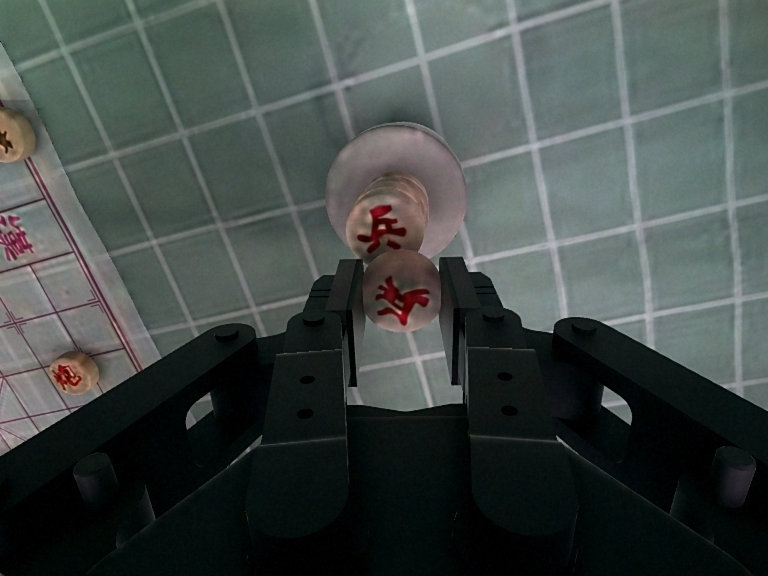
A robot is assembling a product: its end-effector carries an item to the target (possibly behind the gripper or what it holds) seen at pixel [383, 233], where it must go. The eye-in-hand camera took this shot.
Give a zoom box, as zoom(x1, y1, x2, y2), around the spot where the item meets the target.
zoom(200, 120, 490, 410)
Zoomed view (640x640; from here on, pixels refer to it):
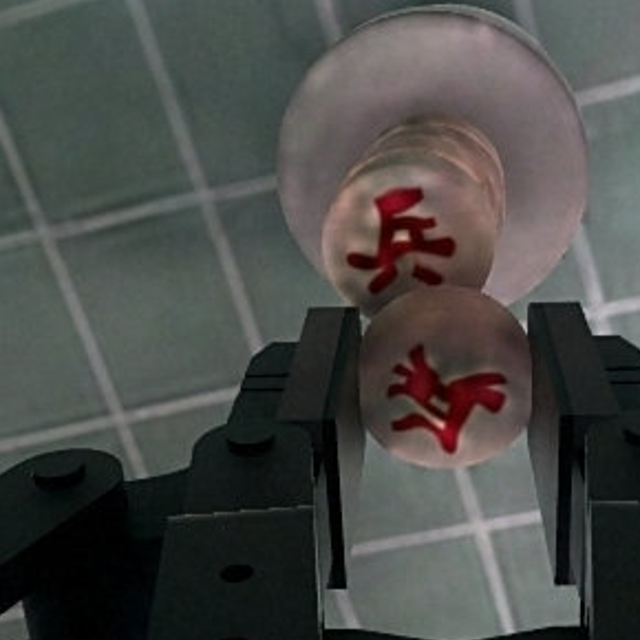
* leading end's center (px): [444, 361]
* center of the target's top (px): [405, 250]
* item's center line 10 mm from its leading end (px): [445, 396]
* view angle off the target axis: 18°
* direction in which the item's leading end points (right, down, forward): [0.02, -0.49, 0.87]
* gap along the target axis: 5.3 mm
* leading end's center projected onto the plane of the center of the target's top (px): [447, 347]
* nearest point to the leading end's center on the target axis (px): [401, 262]
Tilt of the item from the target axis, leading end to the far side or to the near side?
near side
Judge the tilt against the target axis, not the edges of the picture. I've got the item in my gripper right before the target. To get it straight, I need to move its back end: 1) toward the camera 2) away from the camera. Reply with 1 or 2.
1
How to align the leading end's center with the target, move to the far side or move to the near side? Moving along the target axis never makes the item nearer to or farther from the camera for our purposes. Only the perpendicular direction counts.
near side
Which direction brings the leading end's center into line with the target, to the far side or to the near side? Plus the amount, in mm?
near side, 12.5 mm
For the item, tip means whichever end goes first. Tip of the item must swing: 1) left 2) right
2
